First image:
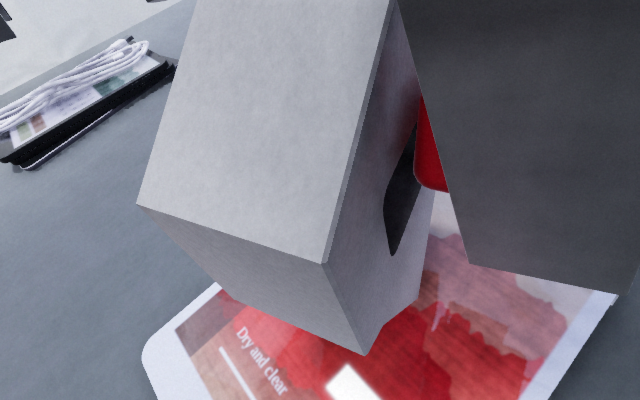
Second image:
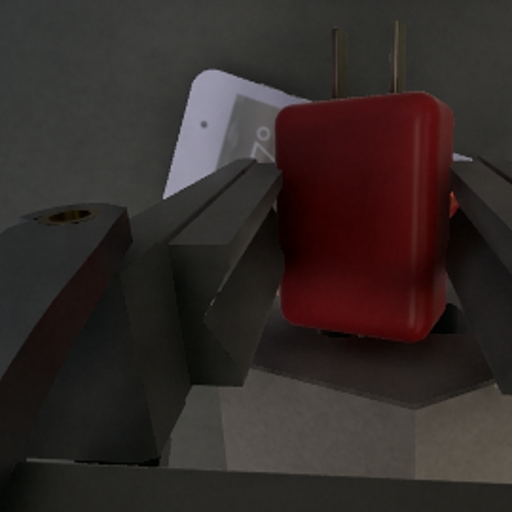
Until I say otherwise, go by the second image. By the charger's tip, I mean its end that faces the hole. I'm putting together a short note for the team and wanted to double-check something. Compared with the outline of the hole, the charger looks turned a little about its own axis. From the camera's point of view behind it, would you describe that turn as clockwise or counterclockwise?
Clockwise

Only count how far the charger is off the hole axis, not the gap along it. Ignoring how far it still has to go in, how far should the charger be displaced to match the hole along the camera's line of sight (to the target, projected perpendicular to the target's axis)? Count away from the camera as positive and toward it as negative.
+14 mm

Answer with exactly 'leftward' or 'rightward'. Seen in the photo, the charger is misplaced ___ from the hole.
leftward

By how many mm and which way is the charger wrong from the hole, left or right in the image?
7 mm left

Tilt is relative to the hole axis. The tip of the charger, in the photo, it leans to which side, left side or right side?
left
